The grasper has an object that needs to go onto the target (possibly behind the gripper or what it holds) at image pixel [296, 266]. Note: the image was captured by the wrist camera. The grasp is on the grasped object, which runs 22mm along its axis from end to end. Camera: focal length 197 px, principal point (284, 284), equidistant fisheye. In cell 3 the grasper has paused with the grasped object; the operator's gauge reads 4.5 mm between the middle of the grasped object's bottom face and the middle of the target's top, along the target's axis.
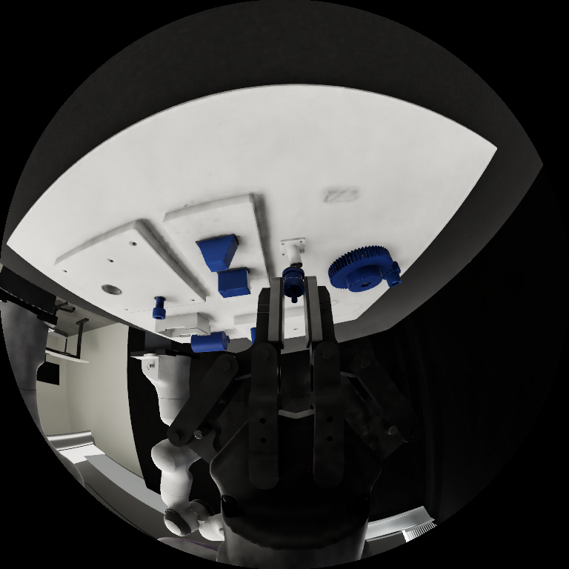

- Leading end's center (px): (293, 273)
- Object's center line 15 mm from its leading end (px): (294, 292)
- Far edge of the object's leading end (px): (294, 280)
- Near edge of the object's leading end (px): (291, 265)
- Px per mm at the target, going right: 1.5
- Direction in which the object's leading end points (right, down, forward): [-0.01, -0.78, 0.62]
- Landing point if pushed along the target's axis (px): (292, 267)
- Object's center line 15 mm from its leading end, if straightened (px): (297, 294)

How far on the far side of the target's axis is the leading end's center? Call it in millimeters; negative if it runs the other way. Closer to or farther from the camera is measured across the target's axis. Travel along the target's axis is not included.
+0.3

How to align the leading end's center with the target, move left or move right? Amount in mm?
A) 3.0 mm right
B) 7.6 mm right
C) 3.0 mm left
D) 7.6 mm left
A

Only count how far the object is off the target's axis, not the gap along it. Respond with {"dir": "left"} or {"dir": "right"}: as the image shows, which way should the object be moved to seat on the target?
{"dir": "right"}

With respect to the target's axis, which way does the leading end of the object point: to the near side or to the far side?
Far side

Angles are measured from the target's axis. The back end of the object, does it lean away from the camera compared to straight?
No

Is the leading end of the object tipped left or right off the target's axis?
Right

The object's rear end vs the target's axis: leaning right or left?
Left
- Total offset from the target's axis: 3.0 mm
